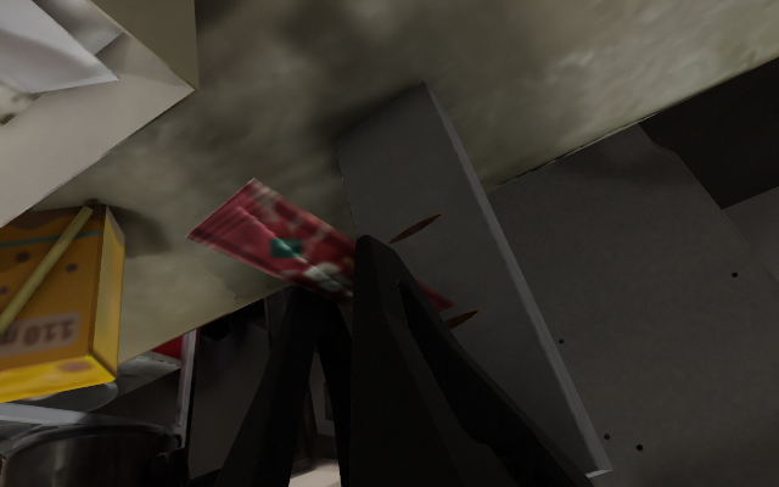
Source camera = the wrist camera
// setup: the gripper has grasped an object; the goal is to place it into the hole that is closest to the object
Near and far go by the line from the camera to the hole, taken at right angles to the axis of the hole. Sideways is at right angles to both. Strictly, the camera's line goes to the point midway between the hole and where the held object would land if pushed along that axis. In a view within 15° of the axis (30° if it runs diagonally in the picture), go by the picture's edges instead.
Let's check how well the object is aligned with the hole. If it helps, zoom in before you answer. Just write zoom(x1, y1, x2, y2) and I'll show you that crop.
zoom(180, 110, 480, 410)
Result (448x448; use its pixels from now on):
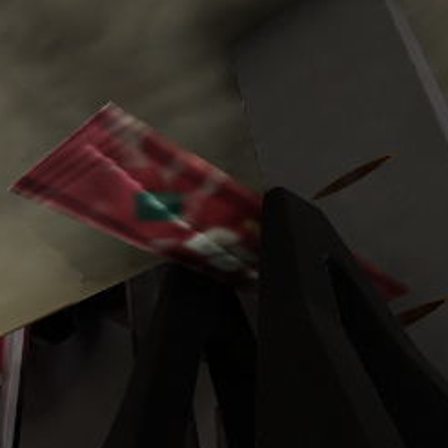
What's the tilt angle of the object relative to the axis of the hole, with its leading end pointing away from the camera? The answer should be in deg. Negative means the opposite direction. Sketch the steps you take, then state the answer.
If it were straight, the object would be seen about 30° from end-on
It's seen about 36° from end-on
Its back end leans 36 - 30 = 6° farther from the camera, so its leading end points closer to the camera
=> -6
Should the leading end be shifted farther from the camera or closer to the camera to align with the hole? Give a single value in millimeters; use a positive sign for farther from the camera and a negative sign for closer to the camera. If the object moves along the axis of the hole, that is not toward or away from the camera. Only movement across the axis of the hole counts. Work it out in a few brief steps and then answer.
Leading end at [370, 310], hole at [398, 322]
Gap along the axis ≈ 10.1 mm
Pushed straight in, it lands at [388, 320]
Its miss has a component of 9.4 px farther from the camera
Scale that way ≈ 3.65 px/mm
Offset = 9.4 / 3.65 = 2.6 mm
=> -2.6
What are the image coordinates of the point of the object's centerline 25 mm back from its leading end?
[307, 278]
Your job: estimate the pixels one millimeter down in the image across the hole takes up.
4.1
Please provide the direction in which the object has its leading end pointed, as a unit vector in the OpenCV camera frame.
[0.58, 0.38, 0.72]
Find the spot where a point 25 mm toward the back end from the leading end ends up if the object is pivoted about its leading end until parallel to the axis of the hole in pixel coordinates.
[316, 281]
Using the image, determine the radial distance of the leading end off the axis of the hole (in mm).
2.7
